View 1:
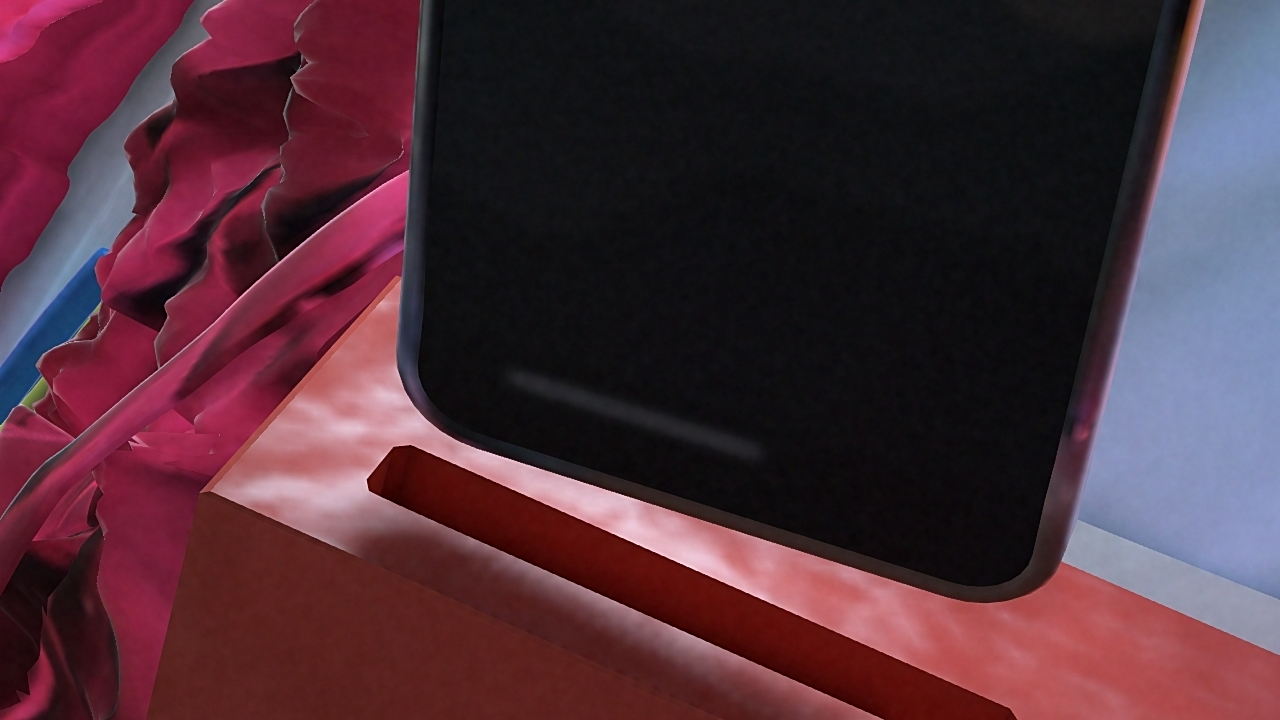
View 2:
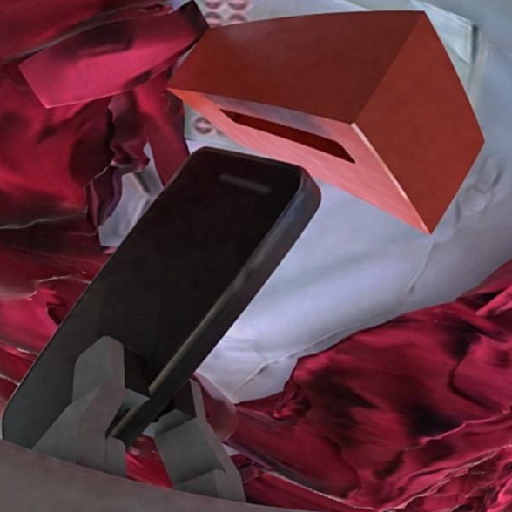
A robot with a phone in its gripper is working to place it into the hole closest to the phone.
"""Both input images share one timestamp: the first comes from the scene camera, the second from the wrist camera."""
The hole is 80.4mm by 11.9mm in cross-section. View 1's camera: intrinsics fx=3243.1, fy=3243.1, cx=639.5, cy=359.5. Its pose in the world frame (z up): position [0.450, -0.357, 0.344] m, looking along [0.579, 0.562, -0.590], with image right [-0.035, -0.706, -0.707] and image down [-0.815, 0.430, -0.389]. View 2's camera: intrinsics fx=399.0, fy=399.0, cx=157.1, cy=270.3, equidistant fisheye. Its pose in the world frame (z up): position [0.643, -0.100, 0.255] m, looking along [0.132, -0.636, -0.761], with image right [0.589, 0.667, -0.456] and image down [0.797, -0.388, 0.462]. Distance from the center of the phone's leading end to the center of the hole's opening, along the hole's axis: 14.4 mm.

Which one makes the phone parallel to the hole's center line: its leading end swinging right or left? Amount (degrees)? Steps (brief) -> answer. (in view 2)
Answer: Leading end at (253, 159)
50 mm back along its center line: (171, 267)
If it were straight, that would be at (175, 267)
The difference has a component of 3.9 px left
At about 2.7 px/mm, that's 3.9 / 2.7 = 1.4 mm
Its back end leans asin(1.4 / 50) = 2° that way, so its leading end points right
=> 2° left

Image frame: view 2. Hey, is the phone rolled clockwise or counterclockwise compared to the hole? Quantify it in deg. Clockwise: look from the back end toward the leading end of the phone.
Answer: 1° counterclockwise

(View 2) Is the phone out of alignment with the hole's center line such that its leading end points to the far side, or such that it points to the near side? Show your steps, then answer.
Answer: Leading end at (253, 159)
50 mm back along its center line: (171, 267)
If it were straight, that would be at (175, 267)
The difference has a component of 4.4 px to the near side
At about 0.55 px/mm, that's 4.4 / 0.55 = 8.0 mm
Its back end leans asin(8.0 / 50) = 9° that way, so its leading end points to the far side
=> Far side
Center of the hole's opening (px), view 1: (690, 600)
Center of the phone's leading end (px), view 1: (721, 504)
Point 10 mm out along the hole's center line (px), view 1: (713, 534)
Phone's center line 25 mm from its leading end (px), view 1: (750, 329)
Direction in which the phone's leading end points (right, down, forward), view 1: [-0.11, 0.79, 0.61]
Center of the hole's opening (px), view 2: (274, 129)
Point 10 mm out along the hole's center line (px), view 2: (259, 150)
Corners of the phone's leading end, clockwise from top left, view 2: (202, 143), (307, 163), (323, 184), (217, 157)
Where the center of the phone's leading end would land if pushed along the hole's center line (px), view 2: (274, 129)
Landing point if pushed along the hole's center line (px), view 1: (688, 600)

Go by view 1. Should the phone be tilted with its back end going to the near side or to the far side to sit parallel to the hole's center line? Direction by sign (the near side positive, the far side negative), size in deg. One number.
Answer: -5
